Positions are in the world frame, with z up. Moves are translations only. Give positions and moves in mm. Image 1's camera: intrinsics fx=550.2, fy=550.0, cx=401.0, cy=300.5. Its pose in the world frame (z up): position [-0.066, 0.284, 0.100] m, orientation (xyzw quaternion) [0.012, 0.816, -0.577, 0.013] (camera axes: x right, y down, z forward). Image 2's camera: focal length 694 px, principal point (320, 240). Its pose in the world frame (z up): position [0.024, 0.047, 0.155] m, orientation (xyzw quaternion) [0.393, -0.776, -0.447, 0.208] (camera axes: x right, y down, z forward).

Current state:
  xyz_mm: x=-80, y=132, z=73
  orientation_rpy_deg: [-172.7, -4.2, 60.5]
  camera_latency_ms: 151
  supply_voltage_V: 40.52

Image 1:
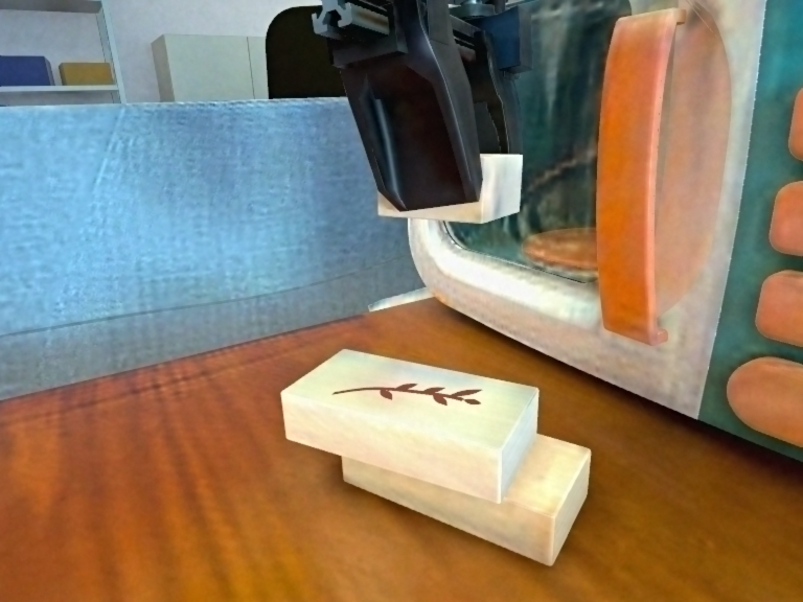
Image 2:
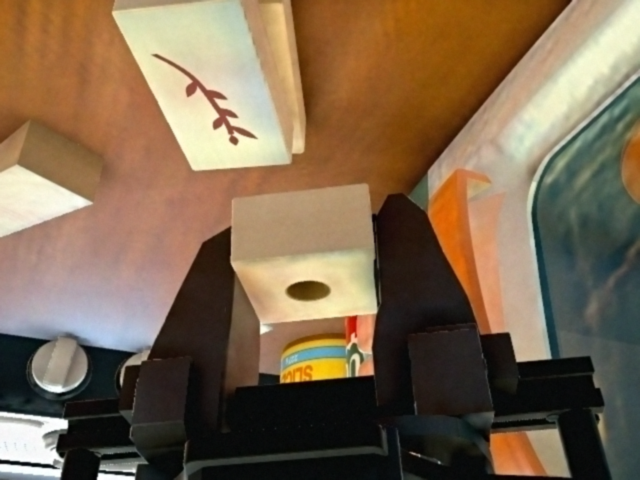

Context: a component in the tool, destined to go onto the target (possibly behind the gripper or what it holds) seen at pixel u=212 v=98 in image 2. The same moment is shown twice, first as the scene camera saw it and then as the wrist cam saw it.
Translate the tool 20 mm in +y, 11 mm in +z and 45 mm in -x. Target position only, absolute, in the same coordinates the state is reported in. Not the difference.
x=-125, y=152, z=84
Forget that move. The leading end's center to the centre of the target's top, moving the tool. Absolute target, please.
x=-67, y=156, z=32
